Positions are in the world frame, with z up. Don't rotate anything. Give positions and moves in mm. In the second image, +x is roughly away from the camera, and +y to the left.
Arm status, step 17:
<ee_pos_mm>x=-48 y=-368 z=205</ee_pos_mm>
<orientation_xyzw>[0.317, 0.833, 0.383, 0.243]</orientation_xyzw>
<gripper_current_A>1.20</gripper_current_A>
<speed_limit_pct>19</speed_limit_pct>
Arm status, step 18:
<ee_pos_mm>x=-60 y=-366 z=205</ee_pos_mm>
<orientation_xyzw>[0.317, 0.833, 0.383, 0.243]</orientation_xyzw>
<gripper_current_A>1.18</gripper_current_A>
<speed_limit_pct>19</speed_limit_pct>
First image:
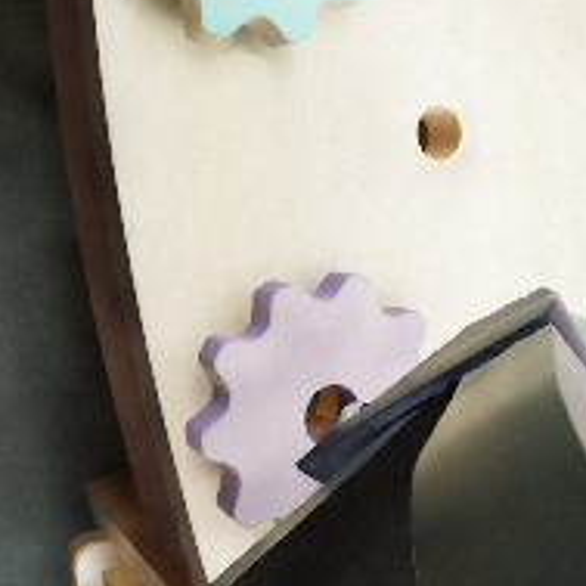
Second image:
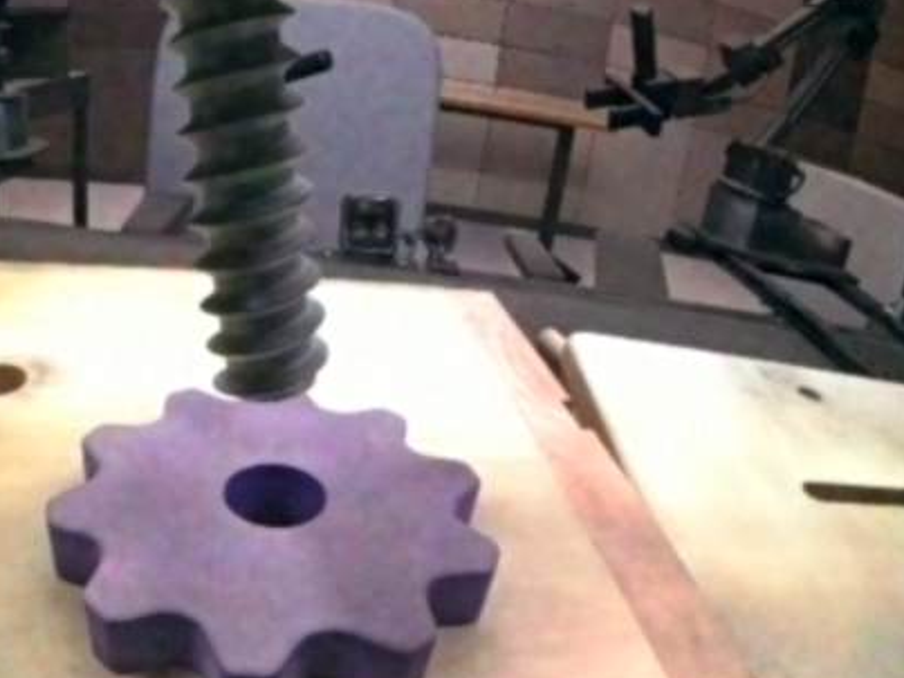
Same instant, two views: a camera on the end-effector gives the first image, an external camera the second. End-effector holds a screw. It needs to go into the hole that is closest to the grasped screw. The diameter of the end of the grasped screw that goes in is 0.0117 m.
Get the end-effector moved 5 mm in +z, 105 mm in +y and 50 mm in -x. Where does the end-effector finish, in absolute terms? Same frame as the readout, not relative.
x=-110 y=-261 z=210
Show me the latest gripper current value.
1.18 A
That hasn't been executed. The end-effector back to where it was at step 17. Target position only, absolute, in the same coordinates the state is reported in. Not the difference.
x=-48 y=-368 z=205
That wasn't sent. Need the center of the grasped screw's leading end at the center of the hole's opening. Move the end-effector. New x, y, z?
x=-56 y=-367 z=188
